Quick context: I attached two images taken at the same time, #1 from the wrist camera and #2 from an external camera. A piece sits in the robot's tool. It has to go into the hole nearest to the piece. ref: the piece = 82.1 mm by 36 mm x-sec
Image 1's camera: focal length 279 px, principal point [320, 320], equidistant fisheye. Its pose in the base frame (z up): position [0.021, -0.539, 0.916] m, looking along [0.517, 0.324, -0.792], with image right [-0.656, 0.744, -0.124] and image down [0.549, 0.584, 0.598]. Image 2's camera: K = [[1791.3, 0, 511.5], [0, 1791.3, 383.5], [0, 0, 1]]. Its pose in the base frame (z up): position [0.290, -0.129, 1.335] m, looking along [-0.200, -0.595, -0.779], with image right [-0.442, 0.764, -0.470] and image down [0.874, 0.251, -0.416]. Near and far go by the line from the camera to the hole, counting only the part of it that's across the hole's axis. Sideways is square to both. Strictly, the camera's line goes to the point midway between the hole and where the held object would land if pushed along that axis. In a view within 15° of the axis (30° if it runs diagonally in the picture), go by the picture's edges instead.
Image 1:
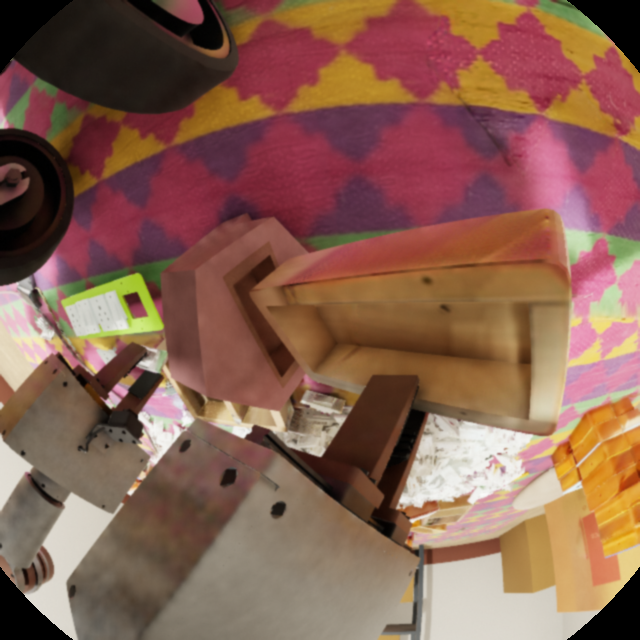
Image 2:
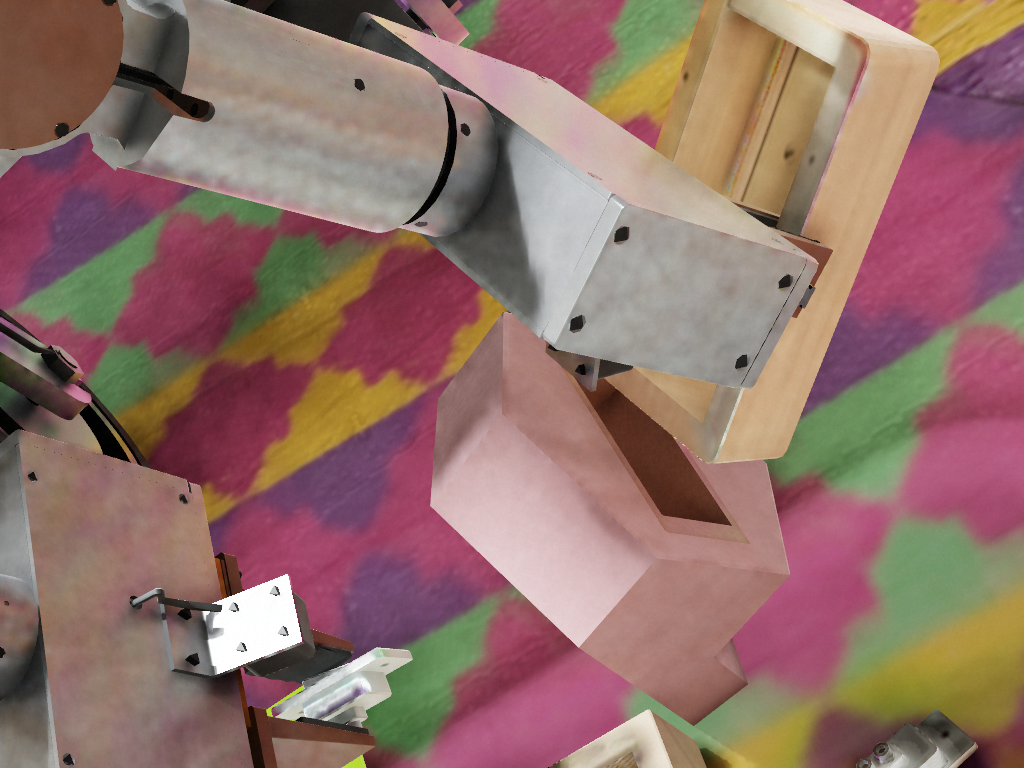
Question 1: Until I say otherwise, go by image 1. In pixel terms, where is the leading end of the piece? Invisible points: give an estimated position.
[297, 322]

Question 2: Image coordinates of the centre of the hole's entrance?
[275, 319]

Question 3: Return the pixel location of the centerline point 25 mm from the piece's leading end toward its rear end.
[320, 324]

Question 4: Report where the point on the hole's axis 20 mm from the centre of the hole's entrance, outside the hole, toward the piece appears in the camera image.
[296, 322]

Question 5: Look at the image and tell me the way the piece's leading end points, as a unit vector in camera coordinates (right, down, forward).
[-0.63, -0.03, 0.77]

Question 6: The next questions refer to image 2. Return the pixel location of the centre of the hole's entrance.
[645, 439]

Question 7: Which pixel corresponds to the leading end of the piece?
[679, 411]

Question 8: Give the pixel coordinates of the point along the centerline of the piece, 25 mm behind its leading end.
[700, 354]

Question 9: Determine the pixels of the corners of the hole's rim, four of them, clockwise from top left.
[560, 356], [629, 371], [732, 525], [662, 515]

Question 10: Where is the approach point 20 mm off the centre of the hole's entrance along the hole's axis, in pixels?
[675, 403]

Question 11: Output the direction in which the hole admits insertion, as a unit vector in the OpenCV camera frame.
[-0.55, 0.71, 0.43]

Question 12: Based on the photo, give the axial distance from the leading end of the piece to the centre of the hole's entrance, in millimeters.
18.3 mm

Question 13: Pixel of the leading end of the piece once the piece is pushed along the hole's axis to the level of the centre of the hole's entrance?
[651, 444]

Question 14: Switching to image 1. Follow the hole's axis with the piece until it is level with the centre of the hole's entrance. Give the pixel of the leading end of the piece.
[278, 320]

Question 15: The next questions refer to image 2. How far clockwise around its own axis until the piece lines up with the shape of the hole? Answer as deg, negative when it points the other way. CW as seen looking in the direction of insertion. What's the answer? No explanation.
+2

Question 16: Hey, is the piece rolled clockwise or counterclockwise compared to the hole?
Counterclockwise

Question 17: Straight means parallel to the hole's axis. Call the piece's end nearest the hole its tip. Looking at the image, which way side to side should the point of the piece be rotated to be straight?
Left

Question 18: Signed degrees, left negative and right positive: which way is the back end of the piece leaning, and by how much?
-18°

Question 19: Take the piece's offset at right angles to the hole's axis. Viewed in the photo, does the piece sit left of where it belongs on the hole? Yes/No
No

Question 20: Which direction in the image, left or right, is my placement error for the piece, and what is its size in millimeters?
Right, 3.1 mm
